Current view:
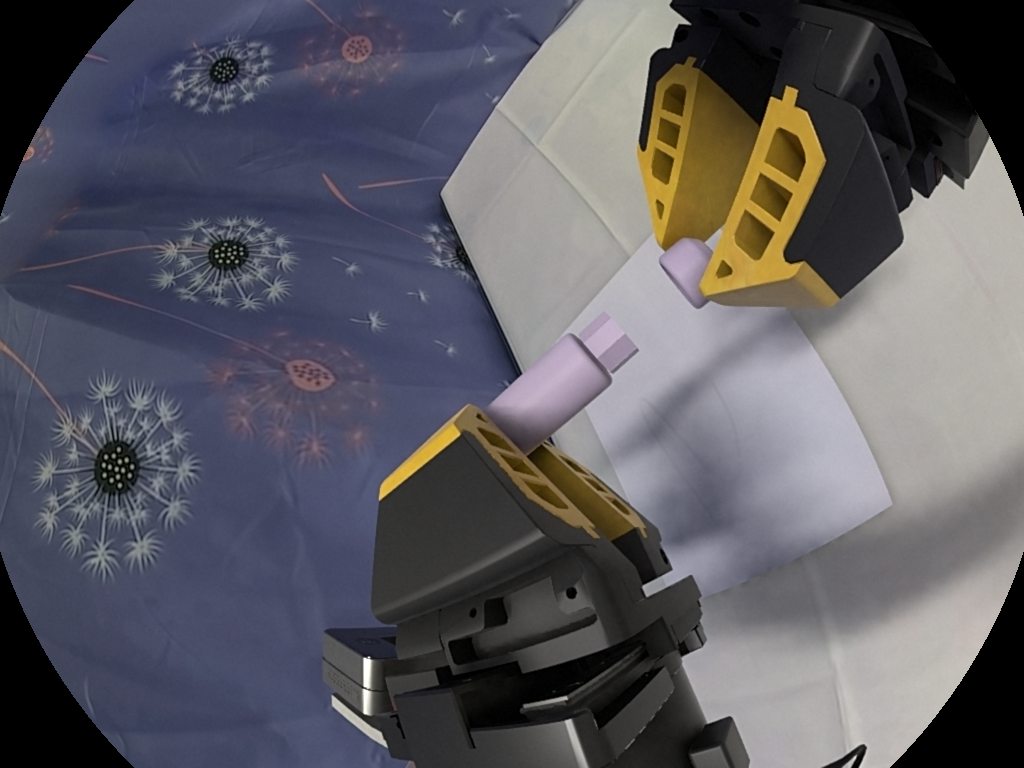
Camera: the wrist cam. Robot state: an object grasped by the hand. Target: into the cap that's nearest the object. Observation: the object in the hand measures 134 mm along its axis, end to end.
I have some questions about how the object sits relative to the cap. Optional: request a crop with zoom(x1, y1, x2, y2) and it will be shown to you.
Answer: zoom(470, 220, 720, 470)
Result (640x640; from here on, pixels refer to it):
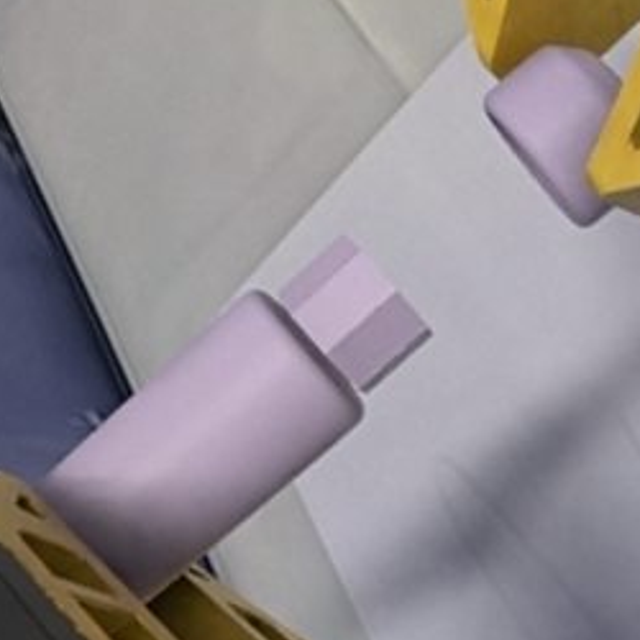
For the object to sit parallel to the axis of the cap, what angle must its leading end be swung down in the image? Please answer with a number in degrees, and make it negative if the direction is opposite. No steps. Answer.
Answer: +4
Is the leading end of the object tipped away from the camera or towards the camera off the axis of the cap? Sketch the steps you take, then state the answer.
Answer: If it were straight, the object would be seen about 97° from end-on
It's seen about 89° from end-on
Its tail end leans 97 - 89 = 8° towards the camera, so its leading end points away from the camera
Answer: away
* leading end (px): (389, 283)
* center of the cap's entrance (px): (531, 166)
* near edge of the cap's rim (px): (534, 163)
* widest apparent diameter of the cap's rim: 144 px
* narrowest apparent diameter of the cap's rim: 9 px
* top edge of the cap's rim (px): (485, 110)
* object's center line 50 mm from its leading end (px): (101, 537)
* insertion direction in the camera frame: [0.69, -0.58, -0.43]
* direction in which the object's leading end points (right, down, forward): [0.70, -0.65, -0.29]
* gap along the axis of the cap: 23.3 mm
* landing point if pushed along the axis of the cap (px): (536, 164)
